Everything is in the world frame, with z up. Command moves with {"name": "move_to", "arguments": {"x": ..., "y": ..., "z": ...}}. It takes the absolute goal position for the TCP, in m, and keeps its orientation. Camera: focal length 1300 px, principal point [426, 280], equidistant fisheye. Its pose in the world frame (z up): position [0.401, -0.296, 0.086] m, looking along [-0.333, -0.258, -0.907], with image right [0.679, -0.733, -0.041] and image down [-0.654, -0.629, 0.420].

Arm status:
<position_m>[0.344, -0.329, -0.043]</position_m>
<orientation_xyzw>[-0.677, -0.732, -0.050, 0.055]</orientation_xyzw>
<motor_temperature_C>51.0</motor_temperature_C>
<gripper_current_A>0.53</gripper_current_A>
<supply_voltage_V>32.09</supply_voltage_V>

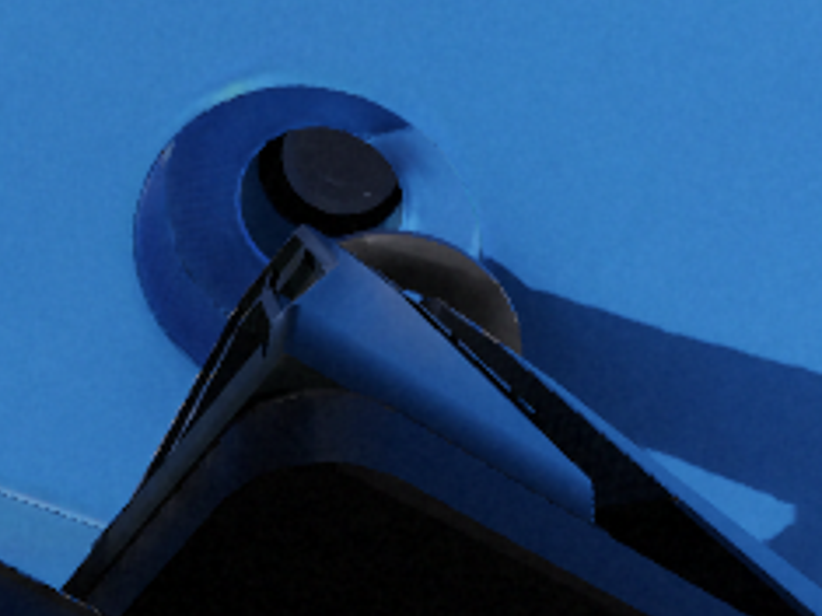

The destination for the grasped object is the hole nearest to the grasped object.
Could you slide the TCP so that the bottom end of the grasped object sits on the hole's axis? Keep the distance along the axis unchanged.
{"name": "move_to", "arguments": {"x": 0.345, "y": -0.315, "z": -0.043}}
